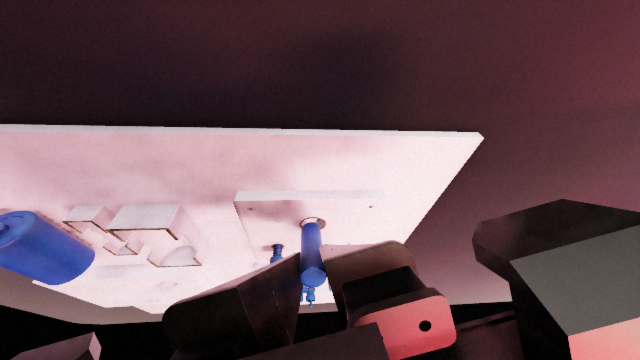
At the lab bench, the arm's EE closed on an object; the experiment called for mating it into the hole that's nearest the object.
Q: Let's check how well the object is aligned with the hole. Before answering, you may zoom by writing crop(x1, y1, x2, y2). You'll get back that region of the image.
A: crop(230, 210, 360, 340)
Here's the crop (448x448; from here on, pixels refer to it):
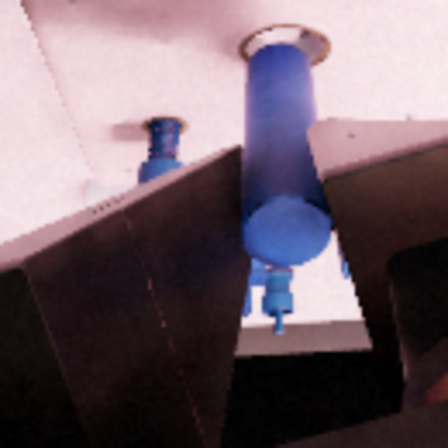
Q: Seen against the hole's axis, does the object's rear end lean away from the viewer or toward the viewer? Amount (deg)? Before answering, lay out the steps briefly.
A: If it were straight, the object would be seen about 60° from end-on
It's seen about 33° from end-on
Its rear end leans 60 - 33 = 27° toward the viewer, so its leading end points away from the viewer
=> 27° toward
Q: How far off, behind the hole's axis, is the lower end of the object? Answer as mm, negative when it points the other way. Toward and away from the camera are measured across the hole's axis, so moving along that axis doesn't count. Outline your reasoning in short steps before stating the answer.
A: Leading end at [278, 70], hole at [285, 49]
Gap along the axis ≈ 5.4 mm
Pushed straight in, it lands at [277, 50]
Its miss has a component of 0.8 px away from the viewer
Scale that way ≈ 2.2 px/mm
Offset = 0.8 / 2.2 = 0.4 mm
=> +0.4
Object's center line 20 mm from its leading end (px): [281, 124]
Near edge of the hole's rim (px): [284, 28]
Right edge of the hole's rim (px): [323, 47]
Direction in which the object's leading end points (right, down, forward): [-0.07, -0.32, 0.94]
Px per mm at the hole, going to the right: 4.2
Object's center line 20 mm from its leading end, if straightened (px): [282, 153]
